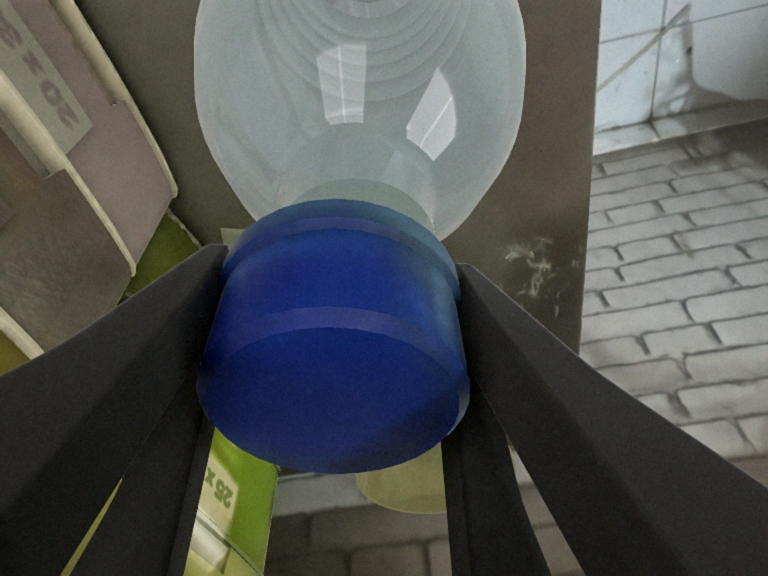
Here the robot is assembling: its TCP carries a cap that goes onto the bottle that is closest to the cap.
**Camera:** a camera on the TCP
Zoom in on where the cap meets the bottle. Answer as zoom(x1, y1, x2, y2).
zoom(190, 90, 540, 440)
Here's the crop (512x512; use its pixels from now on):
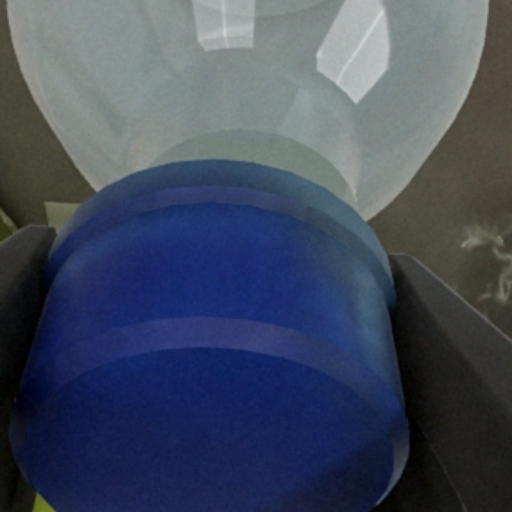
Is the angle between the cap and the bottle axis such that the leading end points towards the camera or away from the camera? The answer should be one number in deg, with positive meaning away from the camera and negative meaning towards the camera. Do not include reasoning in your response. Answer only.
-0.7
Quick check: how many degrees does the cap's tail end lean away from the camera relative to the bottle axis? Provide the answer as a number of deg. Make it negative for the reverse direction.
0.7
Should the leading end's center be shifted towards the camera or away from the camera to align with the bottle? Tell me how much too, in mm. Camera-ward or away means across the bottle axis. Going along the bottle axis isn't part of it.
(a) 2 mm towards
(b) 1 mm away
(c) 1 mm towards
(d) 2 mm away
a
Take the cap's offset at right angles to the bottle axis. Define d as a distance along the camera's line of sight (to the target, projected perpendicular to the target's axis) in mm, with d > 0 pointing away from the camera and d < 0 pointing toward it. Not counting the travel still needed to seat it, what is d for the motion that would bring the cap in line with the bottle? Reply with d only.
-2
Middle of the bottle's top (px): [243, 232]
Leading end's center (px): [221, 305]
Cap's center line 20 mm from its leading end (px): [211, 471]
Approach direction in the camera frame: [-0.02, -0.67, 0.74]
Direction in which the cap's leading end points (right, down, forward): [-0.02, -0.68, 0.74]
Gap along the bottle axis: 10 mm
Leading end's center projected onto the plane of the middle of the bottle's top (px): [225, 243]
